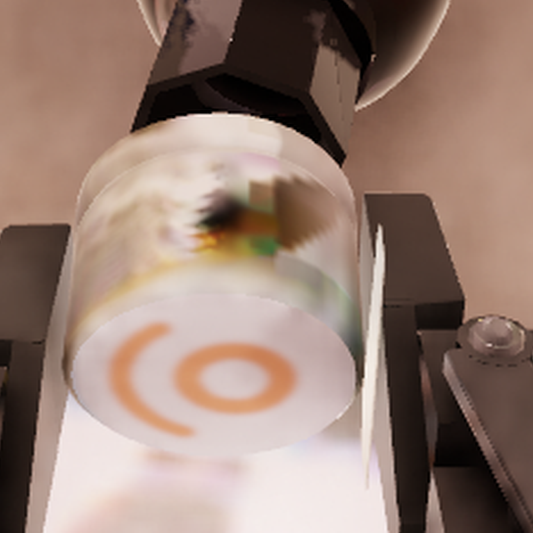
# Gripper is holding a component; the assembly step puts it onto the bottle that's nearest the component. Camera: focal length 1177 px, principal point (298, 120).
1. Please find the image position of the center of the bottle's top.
(234, 150)
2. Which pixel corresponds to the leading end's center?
(218, 219)
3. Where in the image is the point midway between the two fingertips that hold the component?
(217, 276)
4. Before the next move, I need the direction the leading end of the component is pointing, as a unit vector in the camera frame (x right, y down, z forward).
[-0.03, -0.69, 0.73]
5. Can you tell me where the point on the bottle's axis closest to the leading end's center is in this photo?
(215, 220)
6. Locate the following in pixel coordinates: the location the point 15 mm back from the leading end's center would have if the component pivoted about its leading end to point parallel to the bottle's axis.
(190, 326)
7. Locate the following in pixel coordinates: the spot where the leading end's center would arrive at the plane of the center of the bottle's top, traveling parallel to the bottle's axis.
(236, 148)
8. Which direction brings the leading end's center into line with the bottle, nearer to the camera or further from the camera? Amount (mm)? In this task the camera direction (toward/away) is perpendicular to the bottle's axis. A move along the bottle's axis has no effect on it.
0.3 mm further
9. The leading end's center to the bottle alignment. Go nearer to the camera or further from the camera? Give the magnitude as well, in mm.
0.3 mm further
